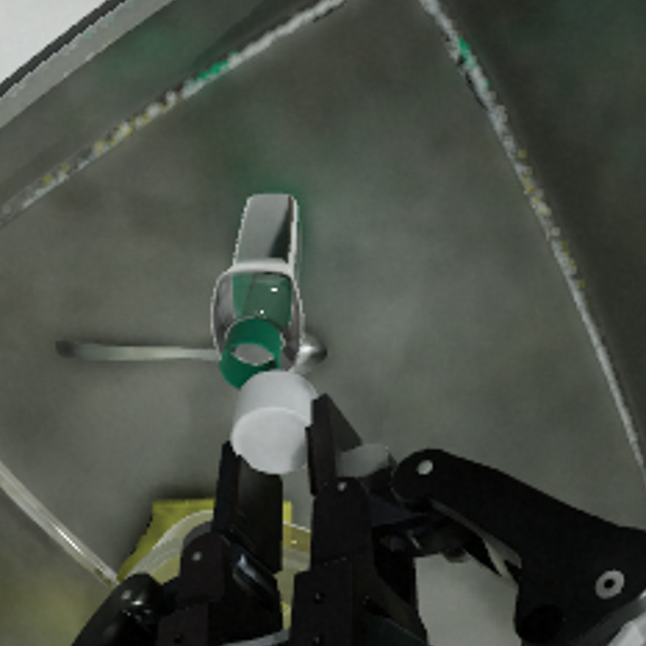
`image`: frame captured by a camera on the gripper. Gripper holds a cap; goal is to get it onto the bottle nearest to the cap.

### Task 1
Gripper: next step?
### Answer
Move the cap 10.2 mm to the left and 8.0 mm further from the camera. Then slide it straight on.
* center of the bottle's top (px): (249, 367)
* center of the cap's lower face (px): (278, 403)
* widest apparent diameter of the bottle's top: 61 px
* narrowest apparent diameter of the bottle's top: 49 px
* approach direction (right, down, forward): [0.05, -0.27, 0.96]
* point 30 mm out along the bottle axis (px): (239, 422)
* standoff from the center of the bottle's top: 28.6 mm
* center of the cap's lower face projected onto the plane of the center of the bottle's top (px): (283, 351)
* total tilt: 1°
